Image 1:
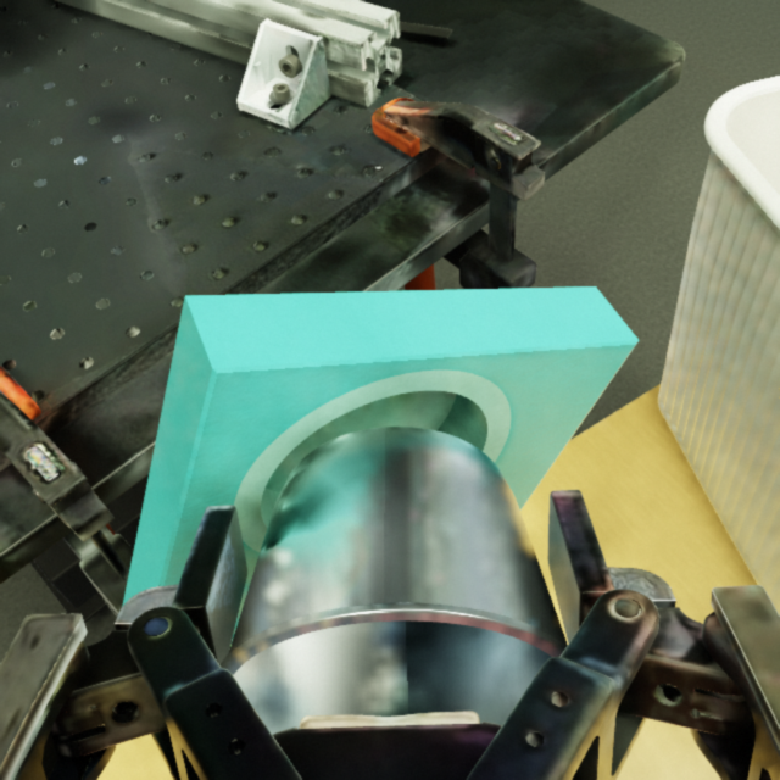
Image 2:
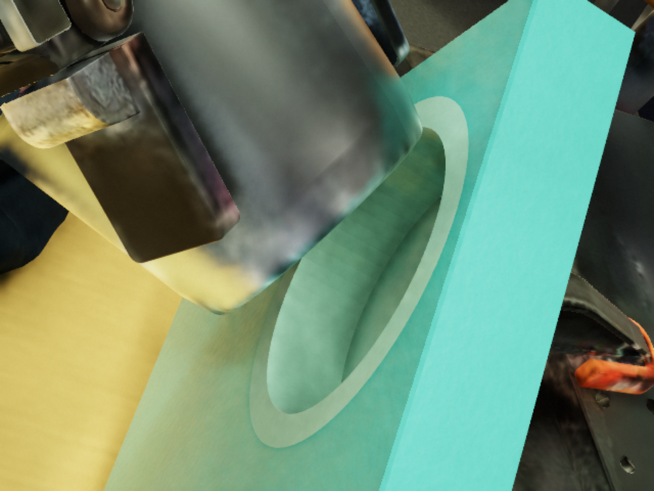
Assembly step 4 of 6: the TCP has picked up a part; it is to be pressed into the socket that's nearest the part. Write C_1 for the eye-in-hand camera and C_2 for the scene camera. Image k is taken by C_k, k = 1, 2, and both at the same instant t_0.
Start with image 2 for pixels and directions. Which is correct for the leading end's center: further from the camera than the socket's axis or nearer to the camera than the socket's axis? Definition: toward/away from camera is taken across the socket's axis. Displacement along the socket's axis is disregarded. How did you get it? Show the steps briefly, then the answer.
Image 2: leading end at x=323, y=224, socket at x=350, y=267
Image 1: leading end at x=395, y=493, socket at x=378, y=474
Let g be the gap along the axis, d the offset away from image 2's camera, and s the offset downward in image 2
s ≈ -5.1 mm
In image 2 it looks 9.1 mm out along the axis: 0.94 g + 0.33 d = 9.1
In image 1 it looks 1.8 mm across the axis (right is positive): -0.85 d + 0.52 s = 1.8
Solving: g = 11.5 mm, d = -5.2 mm
Answer: Nearer
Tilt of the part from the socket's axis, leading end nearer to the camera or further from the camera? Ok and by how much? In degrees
Nearer, 13 degrees
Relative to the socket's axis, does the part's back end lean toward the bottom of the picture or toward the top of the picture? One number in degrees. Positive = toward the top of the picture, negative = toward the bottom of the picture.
+19
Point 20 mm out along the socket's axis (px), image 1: x=407, y=534
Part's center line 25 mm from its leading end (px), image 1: x=396, y=578
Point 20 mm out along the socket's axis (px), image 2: x=270, y=224
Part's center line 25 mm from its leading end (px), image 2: x=239, y=133
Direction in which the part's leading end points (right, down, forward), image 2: [0.67, 0.73, 0.09]
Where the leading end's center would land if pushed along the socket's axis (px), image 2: x=369, y=249
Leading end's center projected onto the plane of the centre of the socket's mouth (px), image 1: x=378, y=459
